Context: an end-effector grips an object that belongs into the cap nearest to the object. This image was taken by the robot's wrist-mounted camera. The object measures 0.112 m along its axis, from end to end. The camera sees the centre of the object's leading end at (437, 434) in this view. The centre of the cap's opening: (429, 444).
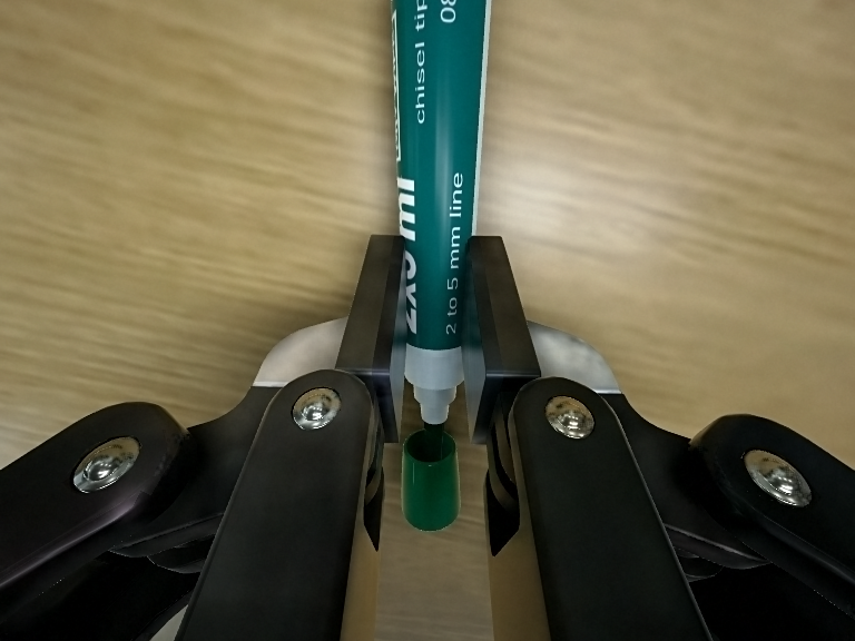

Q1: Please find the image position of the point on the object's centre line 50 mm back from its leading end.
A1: (441, 256)
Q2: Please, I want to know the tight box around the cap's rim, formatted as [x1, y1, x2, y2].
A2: [406, 429, 452, 462]
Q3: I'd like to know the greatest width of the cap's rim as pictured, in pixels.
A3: 46 px
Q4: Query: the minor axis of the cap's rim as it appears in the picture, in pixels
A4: 32 px
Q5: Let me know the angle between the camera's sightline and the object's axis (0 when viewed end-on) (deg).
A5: 50°
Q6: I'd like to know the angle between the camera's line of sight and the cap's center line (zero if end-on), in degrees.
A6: 49°
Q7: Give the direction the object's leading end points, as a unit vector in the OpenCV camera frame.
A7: [-0.01, 0.94, 0.35]
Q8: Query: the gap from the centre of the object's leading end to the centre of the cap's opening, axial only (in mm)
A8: 5.3 mm
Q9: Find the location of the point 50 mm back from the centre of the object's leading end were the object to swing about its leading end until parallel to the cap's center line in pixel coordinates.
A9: (435, 255)
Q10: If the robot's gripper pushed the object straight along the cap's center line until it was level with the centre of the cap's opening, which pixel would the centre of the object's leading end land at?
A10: (437, 449)
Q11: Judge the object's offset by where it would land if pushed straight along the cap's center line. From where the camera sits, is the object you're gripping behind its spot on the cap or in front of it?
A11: In front
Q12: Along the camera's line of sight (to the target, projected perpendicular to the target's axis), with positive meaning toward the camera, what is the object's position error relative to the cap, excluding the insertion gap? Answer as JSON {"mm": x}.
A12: {"mm": 1.8}
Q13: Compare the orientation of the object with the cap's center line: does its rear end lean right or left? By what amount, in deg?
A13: right, 1°
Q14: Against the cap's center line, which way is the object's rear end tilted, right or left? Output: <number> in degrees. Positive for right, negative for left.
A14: +1
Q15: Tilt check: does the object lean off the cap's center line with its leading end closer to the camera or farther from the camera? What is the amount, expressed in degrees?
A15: farther, 1°
